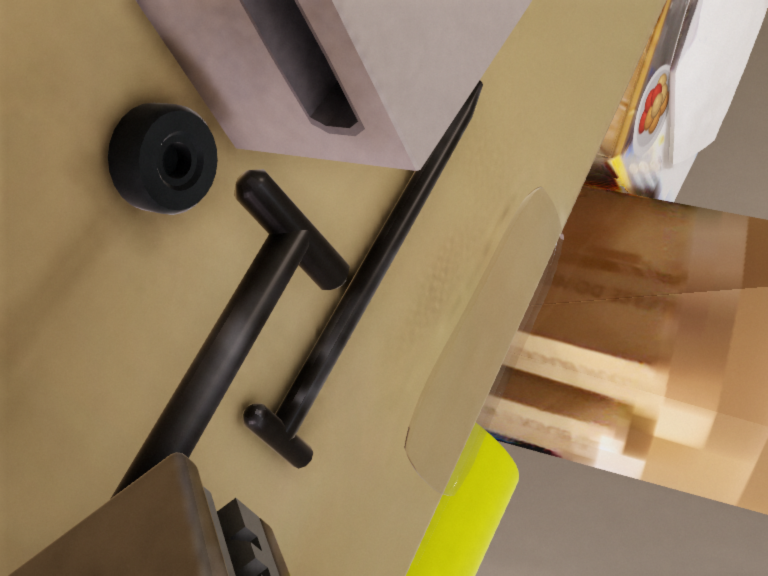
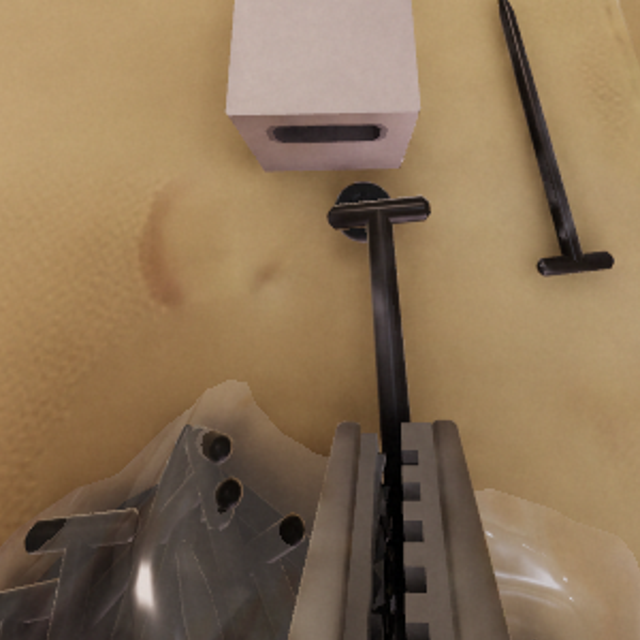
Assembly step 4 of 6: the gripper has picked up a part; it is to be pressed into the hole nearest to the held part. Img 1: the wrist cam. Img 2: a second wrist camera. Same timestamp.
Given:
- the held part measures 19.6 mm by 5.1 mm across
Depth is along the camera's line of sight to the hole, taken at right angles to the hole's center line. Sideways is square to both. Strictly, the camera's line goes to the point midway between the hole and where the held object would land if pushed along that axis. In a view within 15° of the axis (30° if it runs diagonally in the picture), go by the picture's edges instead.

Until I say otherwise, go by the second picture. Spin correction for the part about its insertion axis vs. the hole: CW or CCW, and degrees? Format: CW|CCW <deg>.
CW 10
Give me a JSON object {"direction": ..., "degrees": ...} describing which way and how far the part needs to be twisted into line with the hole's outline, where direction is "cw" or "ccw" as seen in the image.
{"direction": "cw", "degrees": 10}
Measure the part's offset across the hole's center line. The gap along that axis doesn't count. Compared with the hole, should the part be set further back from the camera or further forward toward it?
Further back
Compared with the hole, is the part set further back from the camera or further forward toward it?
Further forward
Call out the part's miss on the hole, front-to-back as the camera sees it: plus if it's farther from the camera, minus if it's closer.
-6.9 mm
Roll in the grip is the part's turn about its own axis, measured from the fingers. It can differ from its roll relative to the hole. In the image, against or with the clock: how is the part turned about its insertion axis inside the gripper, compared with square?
against the clock
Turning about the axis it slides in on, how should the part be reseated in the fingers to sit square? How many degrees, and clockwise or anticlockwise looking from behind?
3 degrees clockwise
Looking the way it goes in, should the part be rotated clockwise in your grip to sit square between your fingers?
Yes
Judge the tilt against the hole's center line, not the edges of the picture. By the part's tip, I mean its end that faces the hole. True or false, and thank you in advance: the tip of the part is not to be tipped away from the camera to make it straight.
True
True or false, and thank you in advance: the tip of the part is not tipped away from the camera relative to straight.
False
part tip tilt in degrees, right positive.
-2
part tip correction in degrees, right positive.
2
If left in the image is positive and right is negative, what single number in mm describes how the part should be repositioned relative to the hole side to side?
+10.0 mm
